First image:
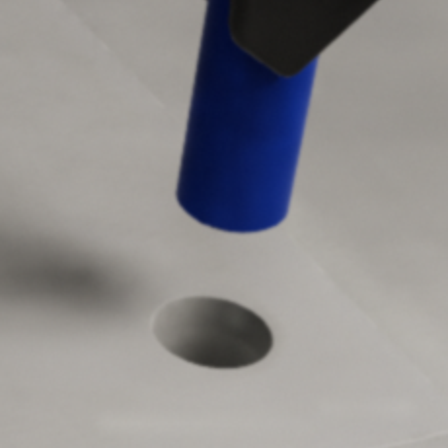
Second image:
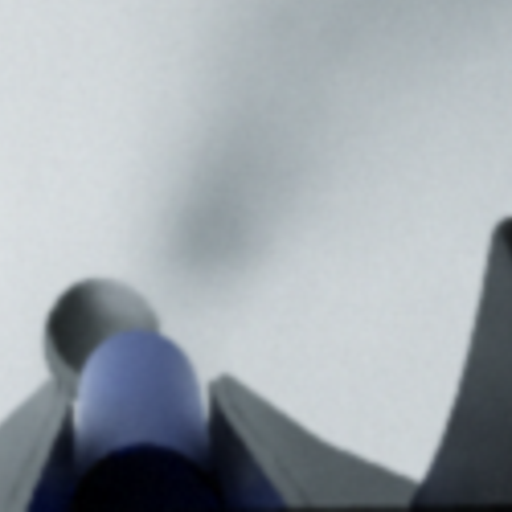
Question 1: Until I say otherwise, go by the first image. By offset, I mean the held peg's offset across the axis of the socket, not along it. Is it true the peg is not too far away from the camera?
No

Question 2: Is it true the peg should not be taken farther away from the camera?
Yes

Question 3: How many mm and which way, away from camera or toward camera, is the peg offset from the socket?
5 mm away from the camera.

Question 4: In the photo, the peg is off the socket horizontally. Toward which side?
The left side
